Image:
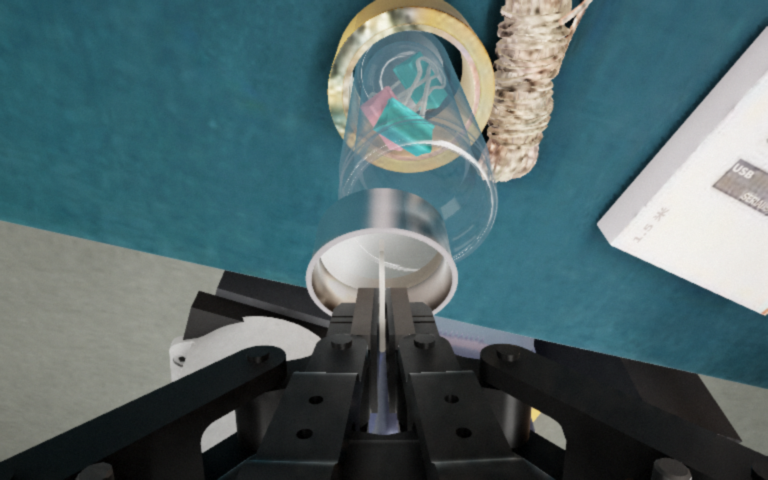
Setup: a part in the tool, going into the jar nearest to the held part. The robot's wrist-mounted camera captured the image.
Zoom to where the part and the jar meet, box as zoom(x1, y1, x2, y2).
zoom(190, 40, 600, 450)
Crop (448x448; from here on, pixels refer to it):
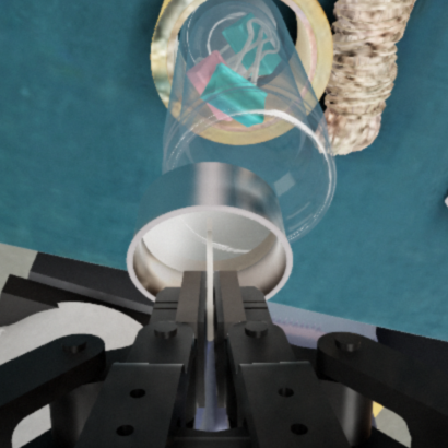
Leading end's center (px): (209, 217)
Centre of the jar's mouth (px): (249, 187)
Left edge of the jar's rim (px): (173, 191)
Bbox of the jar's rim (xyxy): [173, 115, 326, 248]
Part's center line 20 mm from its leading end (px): (209, 262)
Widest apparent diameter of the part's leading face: 142 px
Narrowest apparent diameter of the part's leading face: 102 px
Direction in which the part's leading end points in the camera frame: [-0.01, -0.70, 0.72]
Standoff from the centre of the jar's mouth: 0.015 m
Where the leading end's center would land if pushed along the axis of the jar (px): (209, 194)
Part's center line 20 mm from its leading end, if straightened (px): (209, 254)
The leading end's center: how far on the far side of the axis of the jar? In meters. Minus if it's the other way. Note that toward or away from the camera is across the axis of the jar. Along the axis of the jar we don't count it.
0.002
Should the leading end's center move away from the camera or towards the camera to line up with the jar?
Towards
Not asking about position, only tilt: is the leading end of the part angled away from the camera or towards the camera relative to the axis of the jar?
Towards
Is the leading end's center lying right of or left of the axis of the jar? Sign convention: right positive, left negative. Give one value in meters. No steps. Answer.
-0.014
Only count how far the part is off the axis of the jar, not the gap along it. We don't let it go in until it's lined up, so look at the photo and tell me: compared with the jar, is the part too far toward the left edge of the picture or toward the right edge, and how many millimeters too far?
Toward the left edge, 14 mm
